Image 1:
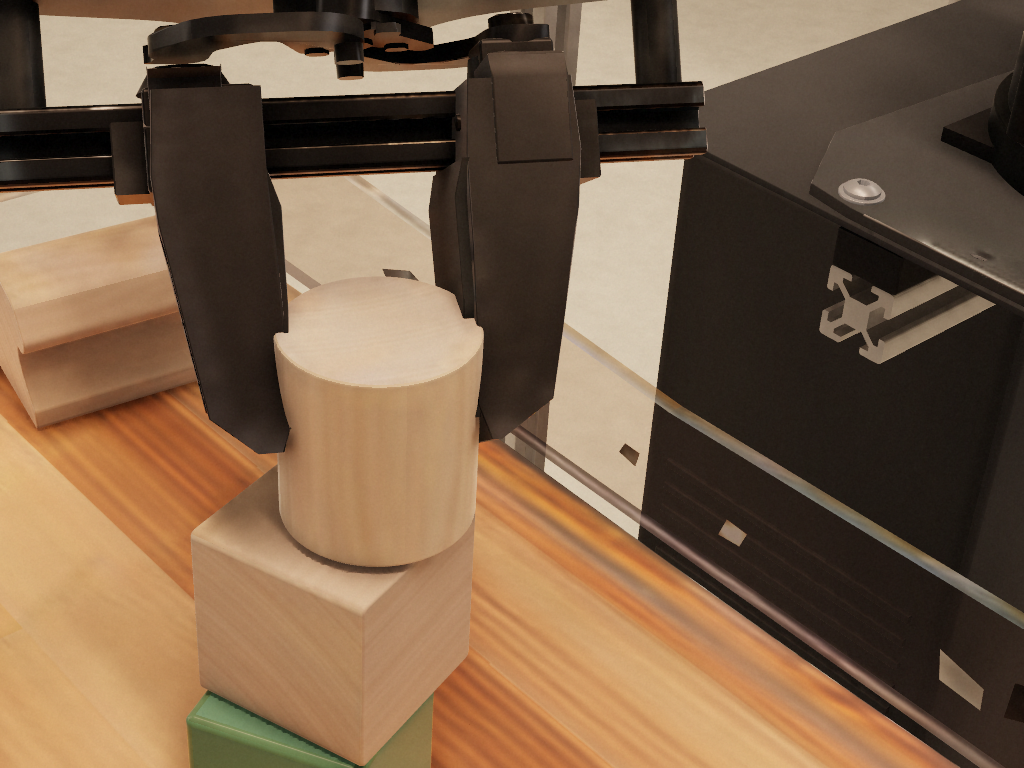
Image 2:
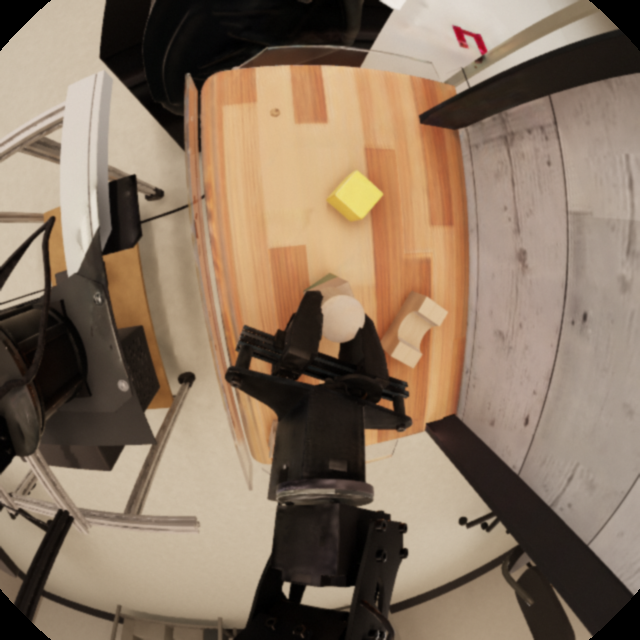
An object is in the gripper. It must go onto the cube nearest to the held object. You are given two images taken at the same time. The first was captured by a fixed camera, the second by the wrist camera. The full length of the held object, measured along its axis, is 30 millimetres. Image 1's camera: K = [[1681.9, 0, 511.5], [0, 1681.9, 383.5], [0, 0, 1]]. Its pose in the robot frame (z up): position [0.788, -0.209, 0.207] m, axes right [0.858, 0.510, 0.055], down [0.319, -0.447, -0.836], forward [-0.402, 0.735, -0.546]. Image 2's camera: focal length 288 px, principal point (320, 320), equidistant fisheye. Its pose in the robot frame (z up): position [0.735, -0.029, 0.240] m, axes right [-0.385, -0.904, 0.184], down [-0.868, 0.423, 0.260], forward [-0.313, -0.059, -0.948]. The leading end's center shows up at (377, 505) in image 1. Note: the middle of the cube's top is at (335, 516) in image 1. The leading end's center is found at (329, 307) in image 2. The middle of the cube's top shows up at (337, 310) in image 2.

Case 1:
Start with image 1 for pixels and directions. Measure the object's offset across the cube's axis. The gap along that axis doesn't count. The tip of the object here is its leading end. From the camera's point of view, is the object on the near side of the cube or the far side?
The far side.
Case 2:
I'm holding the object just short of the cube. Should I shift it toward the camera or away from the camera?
I should shift it toward the camera.
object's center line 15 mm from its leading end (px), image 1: (378, 419)
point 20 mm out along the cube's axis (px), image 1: (335, 400)
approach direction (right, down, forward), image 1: [-0.06, 0.84, 0.55]
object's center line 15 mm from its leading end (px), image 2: (335, 313)
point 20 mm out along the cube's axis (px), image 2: (345, 318)
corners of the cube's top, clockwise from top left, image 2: (308, 299), (348, 281), (364, 320), (326, 338)
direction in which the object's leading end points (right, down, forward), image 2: [-0.19, -0.26, 0.95]
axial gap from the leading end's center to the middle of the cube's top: 1.2 mm
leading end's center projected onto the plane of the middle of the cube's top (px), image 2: (329, 307)
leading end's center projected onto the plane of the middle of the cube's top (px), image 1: (377, 512)
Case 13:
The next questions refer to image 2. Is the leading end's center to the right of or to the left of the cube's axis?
left
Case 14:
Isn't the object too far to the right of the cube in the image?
No
